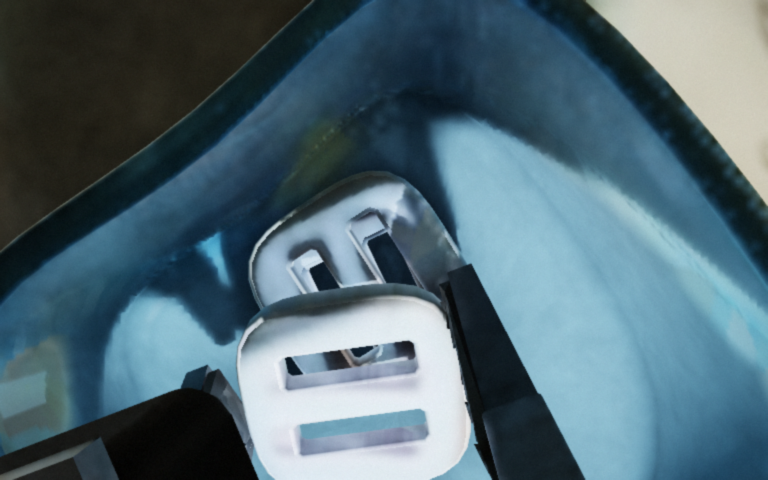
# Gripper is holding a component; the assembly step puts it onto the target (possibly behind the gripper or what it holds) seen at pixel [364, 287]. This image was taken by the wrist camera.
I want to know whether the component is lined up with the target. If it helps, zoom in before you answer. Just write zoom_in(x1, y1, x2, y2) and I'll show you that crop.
zoom_in(130, 30, 580, 480)
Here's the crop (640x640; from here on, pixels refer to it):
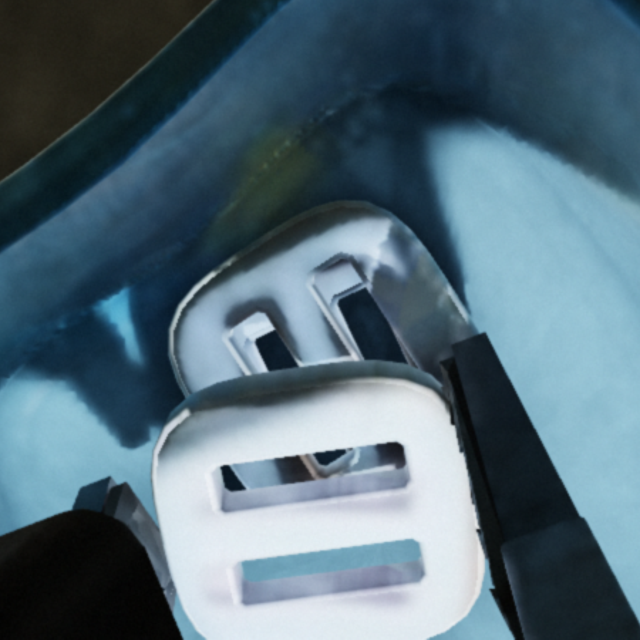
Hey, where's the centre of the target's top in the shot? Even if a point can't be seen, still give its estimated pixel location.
x=333, y=366
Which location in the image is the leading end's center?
x=321, y=503
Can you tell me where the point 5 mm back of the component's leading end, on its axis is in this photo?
x=319, y=522
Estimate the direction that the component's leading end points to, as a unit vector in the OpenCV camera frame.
[0.01, -0.29, 0.96]
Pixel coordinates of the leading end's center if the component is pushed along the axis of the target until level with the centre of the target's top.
x=323, y=491
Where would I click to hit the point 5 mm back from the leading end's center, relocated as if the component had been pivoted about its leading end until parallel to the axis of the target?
x=320, y=514
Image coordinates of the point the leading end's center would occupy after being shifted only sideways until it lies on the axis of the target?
x=333, y=372
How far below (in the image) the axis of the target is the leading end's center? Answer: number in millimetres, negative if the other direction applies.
17.1
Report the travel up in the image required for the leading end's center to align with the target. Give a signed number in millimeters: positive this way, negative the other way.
17.1
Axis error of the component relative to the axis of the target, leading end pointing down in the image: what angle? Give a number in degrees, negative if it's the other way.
-12.8
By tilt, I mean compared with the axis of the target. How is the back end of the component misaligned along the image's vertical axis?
Tilted down
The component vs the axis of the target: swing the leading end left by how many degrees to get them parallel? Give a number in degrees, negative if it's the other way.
1.3
